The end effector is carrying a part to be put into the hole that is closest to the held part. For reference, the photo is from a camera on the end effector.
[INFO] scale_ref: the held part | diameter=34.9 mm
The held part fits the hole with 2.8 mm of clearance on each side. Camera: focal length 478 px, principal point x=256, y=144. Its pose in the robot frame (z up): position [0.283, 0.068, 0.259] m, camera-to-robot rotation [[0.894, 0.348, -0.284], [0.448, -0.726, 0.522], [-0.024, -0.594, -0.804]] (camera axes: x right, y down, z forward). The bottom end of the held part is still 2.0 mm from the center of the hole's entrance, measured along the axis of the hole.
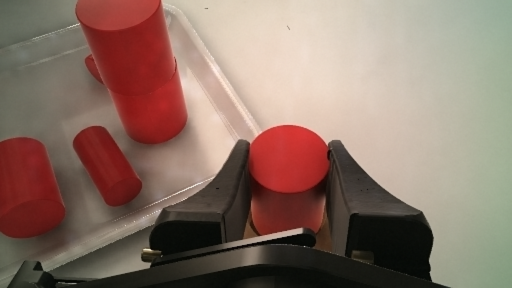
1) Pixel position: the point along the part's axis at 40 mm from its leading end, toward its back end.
x=288, y=169
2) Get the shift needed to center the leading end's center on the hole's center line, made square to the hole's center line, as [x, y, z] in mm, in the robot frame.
[-2.0, 3.1, 0.0]
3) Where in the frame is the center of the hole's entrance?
x=286, y=209
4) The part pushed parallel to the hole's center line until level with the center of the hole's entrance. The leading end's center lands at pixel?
x=287, y=215
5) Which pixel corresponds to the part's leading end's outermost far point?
x=288, y=183
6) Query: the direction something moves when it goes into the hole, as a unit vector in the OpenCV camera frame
[0.02, 0.59, 0.80]
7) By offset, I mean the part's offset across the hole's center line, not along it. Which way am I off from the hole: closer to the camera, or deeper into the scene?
Closer to the camera.
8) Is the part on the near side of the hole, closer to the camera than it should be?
Yes
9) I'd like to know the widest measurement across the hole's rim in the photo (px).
81 px
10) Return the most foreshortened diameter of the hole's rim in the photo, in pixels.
71 px
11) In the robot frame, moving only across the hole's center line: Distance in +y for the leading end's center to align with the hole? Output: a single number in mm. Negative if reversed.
3.1
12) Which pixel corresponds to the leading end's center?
x=287, y=213
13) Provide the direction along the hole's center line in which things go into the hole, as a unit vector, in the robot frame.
[0.00, 0.00, -1.00]
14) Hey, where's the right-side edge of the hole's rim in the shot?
x=326, y=211
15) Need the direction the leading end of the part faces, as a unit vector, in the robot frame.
[0.02, 0.00, -1.00]
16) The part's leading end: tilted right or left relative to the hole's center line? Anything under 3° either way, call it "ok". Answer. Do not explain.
ok
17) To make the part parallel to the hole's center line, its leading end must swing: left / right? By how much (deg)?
Left, 1°
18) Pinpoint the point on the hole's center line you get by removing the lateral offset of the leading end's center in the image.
x=286, y=207
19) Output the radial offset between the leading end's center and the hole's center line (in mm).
3.7 mm
